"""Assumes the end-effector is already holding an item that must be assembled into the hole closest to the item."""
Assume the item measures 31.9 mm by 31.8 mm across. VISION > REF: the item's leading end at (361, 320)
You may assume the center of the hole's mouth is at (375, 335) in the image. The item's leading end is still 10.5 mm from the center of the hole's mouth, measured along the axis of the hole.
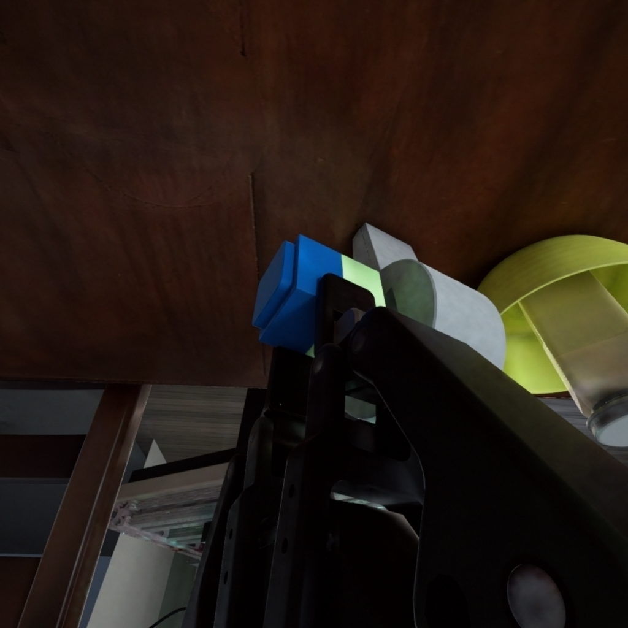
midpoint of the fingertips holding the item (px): (321, 313)
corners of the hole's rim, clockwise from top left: (392, 286), (405, 341), (357, 384), (352, 330)
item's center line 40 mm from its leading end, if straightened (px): (274, 285)
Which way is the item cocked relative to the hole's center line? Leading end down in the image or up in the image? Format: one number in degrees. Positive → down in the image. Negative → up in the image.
0
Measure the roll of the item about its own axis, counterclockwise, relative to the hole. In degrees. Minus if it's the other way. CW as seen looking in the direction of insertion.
-1
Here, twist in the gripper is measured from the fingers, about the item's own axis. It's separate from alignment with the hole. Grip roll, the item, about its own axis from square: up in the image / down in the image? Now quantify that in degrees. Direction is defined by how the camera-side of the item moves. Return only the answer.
down, 1 degree
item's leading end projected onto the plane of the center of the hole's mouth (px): (381, 328)
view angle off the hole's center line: 60 degrees
